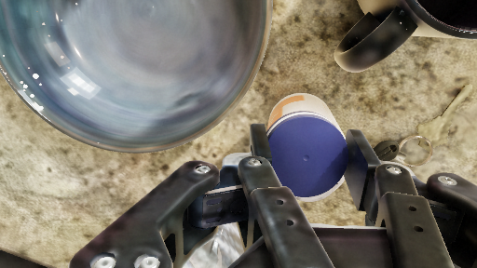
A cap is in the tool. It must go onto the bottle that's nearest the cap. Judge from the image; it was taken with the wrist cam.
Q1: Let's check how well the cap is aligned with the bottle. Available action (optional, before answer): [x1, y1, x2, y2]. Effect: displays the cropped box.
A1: [200, 30, 380, 210]
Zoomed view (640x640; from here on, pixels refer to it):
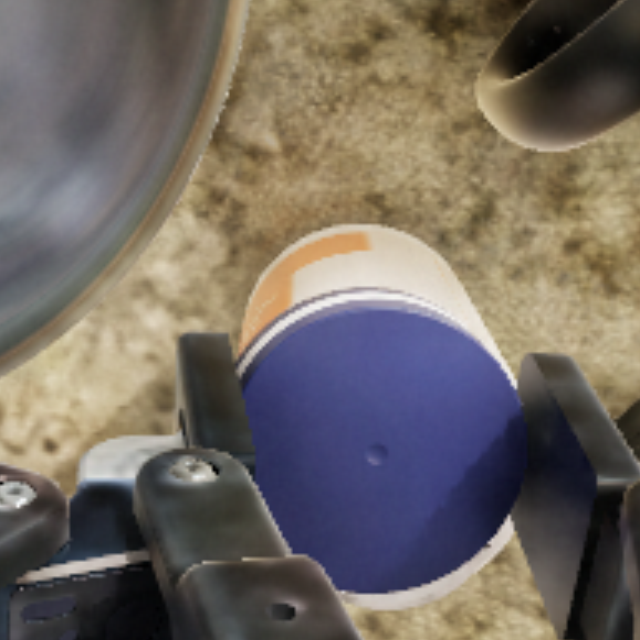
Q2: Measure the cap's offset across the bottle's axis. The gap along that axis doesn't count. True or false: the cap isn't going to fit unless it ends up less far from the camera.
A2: False
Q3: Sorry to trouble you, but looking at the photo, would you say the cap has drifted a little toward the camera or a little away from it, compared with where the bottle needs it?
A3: toward
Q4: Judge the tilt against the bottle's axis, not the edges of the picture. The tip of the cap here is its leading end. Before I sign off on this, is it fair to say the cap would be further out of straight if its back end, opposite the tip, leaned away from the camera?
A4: No
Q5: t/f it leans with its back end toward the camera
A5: true
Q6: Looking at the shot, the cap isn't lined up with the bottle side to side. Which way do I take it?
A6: Right
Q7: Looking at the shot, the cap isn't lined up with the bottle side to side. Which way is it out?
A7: Left
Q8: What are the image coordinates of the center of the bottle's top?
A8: [386, 512]
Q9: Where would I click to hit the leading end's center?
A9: [361, 428]
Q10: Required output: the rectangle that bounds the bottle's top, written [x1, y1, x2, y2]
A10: [277, 409, 498, 610]
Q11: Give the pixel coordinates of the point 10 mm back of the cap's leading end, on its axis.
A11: [372, 447]
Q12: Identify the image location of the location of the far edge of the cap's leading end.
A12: [383, 561]
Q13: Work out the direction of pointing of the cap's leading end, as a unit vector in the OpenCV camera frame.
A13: [0.02, -0.21, 0.98]
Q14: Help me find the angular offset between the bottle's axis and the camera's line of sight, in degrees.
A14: 23°
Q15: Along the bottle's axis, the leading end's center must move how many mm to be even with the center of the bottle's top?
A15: 4.9 mm
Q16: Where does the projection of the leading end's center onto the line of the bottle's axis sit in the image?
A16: [388, 526]
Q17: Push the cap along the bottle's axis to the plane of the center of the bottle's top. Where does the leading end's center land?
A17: [359, 417]
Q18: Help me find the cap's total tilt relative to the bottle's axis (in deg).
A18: 7°
